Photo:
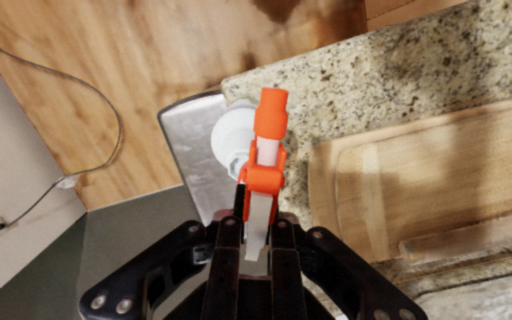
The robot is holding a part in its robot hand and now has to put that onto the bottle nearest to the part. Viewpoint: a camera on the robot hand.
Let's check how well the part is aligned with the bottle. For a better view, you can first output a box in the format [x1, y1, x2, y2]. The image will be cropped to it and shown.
[190, 110, 330, 250]
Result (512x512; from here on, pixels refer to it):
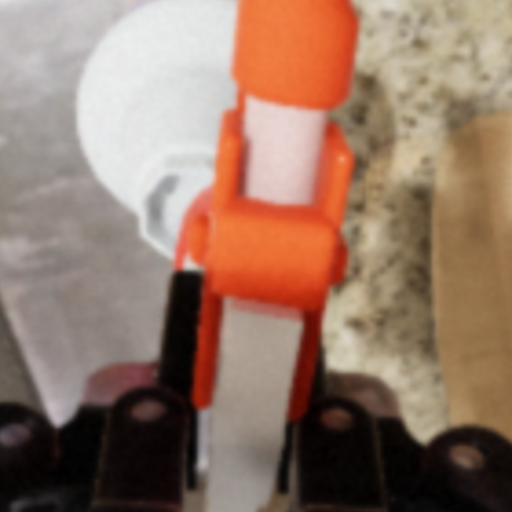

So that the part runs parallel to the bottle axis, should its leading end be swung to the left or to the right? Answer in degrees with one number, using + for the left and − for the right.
2

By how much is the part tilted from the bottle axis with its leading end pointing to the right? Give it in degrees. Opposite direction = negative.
2

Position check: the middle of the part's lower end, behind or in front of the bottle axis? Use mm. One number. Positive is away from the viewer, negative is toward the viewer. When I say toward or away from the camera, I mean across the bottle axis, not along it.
-2.9
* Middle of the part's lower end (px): [249, 240]
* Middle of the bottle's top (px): [189, 214]
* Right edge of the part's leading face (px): [319, 242]
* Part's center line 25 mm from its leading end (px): [247, 289]
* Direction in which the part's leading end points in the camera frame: [0.02, -0.36, 0.93]
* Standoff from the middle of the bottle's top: 21.7 mm
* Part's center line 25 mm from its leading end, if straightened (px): [251, 289]
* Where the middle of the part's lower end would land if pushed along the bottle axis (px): [246, 205]
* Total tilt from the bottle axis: 2°
